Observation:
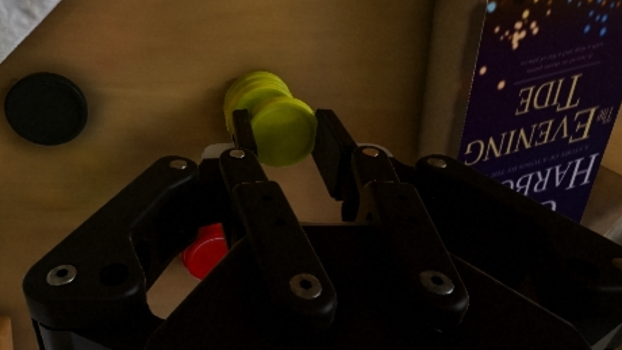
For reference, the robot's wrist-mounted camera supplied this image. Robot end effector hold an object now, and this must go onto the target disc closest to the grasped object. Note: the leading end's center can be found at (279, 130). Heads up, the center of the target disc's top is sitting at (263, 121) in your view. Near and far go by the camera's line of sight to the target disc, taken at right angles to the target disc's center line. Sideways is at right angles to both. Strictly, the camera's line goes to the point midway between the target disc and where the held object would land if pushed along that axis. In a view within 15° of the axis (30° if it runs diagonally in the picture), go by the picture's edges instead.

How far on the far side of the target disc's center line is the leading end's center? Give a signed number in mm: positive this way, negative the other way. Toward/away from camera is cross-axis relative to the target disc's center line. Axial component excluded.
4.8
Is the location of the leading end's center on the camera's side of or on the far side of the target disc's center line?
far side
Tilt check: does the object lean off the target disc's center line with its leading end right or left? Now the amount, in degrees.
9° right
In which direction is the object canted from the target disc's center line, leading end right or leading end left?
right
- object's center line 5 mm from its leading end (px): (281, 135)
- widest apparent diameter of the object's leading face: 75 px
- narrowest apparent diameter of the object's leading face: 65 px
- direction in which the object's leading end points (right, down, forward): [-0.04, -0.48, 0.88]
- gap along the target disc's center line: 5.9 mm
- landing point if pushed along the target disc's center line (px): (275, 124)
